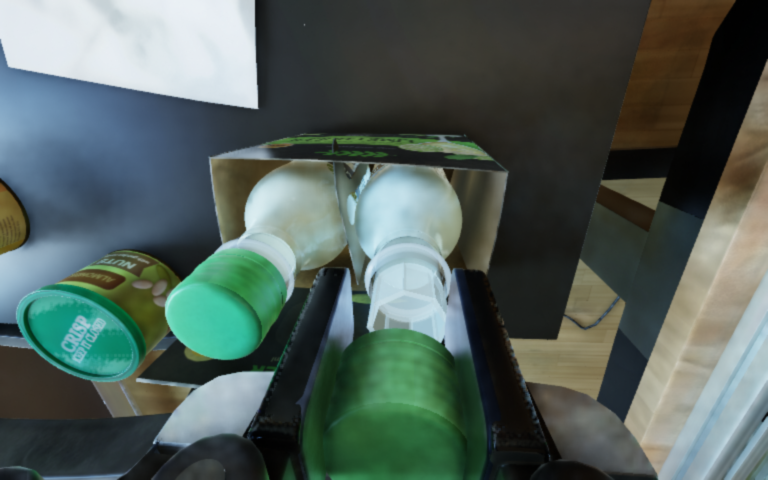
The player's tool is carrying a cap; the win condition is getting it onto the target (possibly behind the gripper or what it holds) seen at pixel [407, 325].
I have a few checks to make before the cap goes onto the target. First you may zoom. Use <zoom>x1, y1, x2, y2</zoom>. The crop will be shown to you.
<zoom>290, 230, 540, 480</zoom>
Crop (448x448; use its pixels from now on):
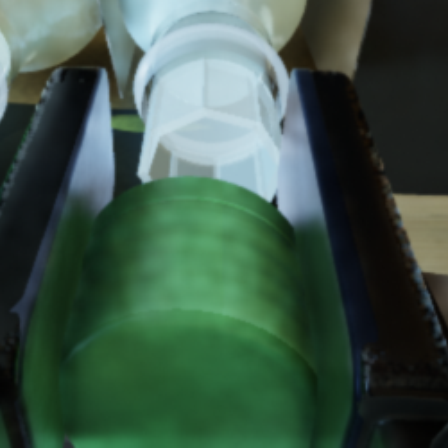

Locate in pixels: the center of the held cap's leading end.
[192, 265]

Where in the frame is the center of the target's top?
[211, 170]

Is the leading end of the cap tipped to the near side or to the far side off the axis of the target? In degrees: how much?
3.3° to the far side

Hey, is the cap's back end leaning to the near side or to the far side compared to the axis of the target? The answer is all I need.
near side

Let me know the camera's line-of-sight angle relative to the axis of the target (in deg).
40.5

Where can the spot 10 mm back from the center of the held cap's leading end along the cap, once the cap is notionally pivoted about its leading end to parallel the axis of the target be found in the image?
[189, 347]

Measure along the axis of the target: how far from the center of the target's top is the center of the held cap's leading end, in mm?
14.7 mm

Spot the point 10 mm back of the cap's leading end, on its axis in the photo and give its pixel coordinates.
[189, 343]

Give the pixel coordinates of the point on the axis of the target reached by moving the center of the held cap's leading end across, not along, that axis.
[211, 255]

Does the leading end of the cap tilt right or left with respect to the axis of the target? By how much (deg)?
0.4° right

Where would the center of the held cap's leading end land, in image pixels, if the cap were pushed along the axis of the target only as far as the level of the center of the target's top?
[195, 179]

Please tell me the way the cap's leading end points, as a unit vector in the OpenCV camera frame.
[0.07, -0.37, 0.92]

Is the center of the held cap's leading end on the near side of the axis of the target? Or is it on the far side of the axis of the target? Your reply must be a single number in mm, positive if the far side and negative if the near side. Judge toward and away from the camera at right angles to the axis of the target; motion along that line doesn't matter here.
1.7

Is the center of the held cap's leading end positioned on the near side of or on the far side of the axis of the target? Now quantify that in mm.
1.7 mm to the far side
